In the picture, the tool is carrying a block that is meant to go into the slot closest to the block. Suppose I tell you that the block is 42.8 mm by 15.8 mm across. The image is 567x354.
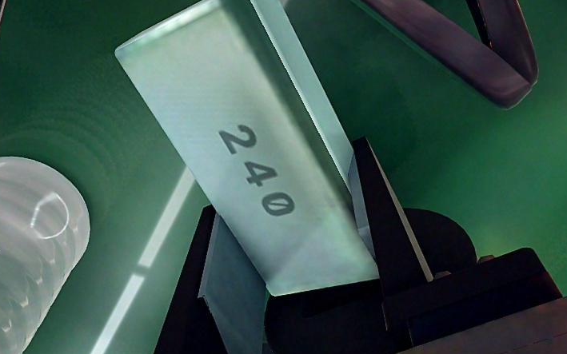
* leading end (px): (335, 271)
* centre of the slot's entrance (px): (362, 279)
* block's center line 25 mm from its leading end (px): (299, 210)
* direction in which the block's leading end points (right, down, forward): [0.45, 0.81, 0.38]
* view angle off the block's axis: 56 degrees
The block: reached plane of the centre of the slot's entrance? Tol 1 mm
no
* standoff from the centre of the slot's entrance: 8 mm
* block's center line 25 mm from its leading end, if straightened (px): (300, 211)
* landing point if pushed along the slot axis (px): (345, 289)
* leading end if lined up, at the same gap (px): (353, 262)
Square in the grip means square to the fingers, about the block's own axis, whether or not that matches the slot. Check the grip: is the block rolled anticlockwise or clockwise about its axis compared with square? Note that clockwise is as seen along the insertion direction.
clockwise
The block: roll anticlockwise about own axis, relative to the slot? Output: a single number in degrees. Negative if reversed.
-16
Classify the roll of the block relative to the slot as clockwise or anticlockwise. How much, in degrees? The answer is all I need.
16 degrees clockwise
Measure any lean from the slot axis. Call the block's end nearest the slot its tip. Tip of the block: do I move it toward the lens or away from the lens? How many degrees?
Away from the lens, 2°
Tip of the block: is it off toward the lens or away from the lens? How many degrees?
Toward the lens, 2°
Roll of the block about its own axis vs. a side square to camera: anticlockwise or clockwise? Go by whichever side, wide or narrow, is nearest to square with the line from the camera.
clockwise
